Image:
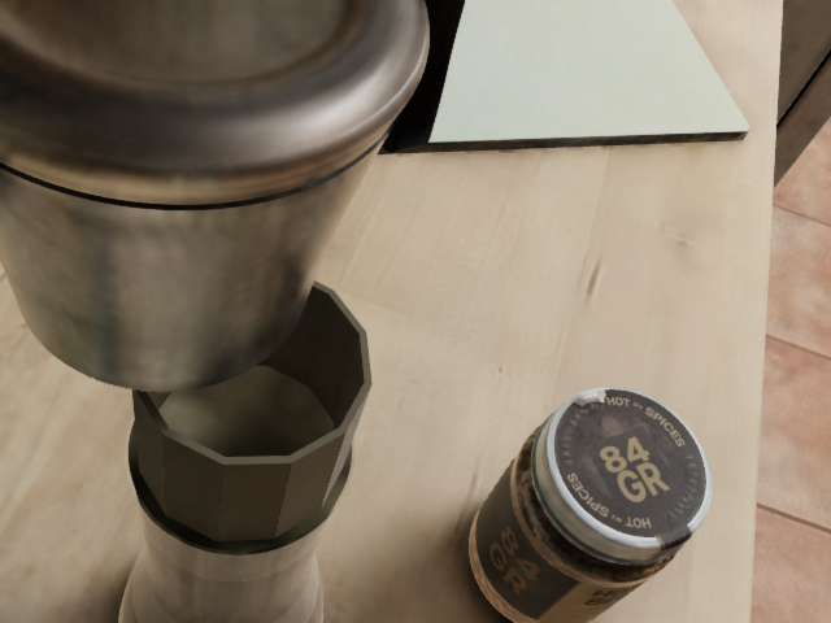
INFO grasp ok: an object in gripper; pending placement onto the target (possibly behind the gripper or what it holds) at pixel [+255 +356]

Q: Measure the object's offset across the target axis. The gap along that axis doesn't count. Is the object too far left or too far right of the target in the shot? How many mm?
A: Left, 15.7 mm
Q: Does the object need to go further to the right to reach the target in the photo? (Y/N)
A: Y
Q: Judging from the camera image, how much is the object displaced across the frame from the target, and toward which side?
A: 15.7 mm toward the left
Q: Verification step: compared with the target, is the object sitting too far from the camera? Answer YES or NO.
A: YES
